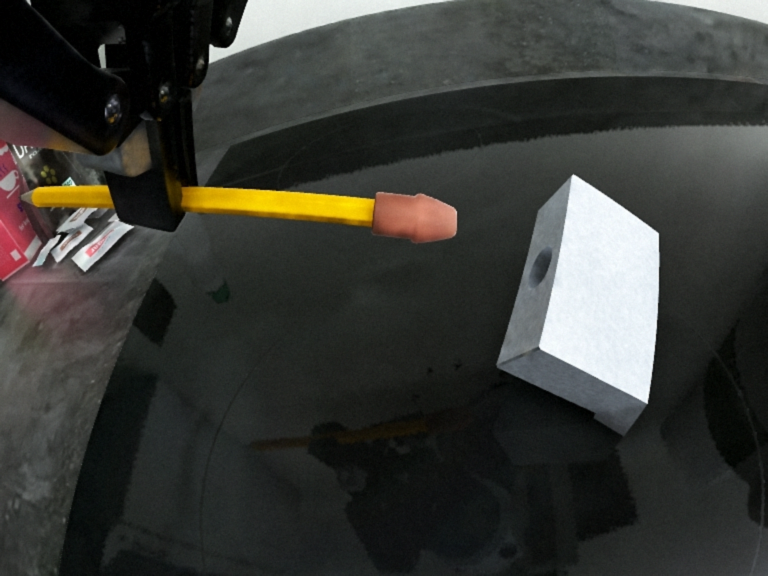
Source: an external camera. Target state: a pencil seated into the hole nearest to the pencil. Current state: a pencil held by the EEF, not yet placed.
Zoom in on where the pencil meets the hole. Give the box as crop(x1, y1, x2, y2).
crop(280, 60, 650, 430)
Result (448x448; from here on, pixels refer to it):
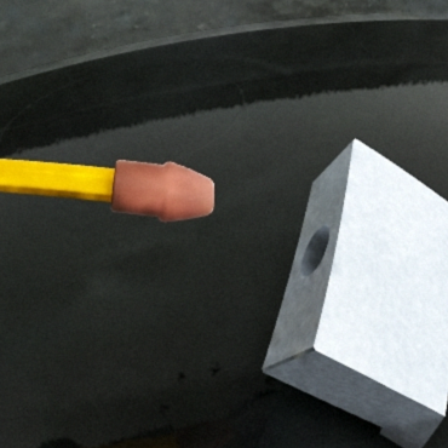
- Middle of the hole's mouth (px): (314,251)
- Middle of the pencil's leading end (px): (212,197)
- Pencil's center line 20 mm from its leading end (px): (124,186)
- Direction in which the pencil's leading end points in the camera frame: [0.99, 0.11, 0.02]
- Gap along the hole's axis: 29.4 mm
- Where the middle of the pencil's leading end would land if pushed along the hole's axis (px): (321,255)
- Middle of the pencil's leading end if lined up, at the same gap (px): (210,195)

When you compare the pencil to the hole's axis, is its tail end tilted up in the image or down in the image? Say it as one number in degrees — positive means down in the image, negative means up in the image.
19

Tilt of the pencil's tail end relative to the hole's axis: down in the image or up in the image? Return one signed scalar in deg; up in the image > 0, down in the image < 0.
-19

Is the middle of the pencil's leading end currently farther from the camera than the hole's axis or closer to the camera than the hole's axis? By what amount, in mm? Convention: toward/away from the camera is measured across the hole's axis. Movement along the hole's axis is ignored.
5.5 mm closer
